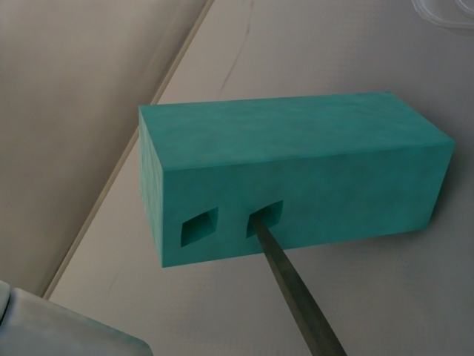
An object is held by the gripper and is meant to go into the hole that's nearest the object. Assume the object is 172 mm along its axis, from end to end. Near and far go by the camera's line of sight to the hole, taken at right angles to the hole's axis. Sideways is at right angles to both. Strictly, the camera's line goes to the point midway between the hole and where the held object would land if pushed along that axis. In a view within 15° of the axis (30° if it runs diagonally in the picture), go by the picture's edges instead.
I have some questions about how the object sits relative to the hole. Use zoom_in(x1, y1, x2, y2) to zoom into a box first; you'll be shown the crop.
zoom_in(190, 150, 320, 280)
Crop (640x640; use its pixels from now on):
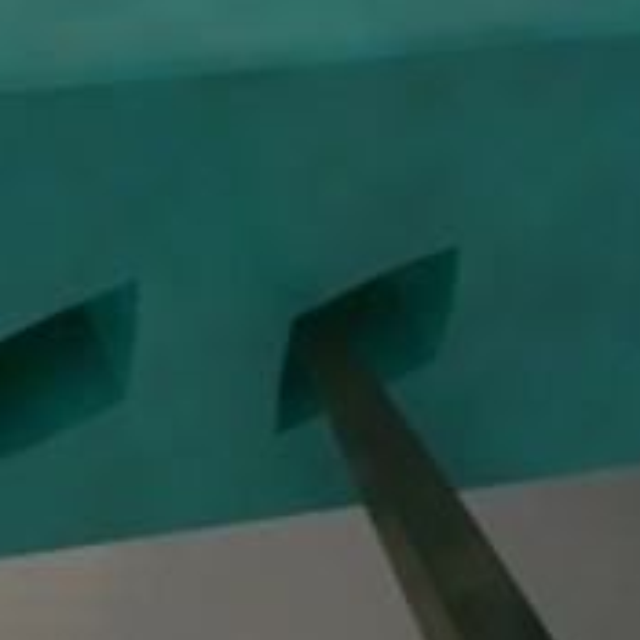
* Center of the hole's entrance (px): [366, 338]
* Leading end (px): [312, 328]
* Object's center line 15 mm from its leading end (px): [424, 533]
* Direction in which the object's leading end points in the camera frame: [-0.33, -0.59, 0.74]
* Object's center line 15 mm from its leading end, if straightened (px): [418, 517]
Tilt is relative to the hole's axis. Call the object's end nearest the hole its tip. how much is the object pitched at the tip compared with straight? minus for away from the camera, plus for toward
+5°
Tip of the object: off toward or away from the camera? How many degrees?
Toward, 5°
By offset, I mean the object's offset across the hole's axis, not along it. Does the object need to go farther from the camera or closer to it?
Farther from the camera, by 3 mm.
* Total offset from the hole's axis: 0.4 cm
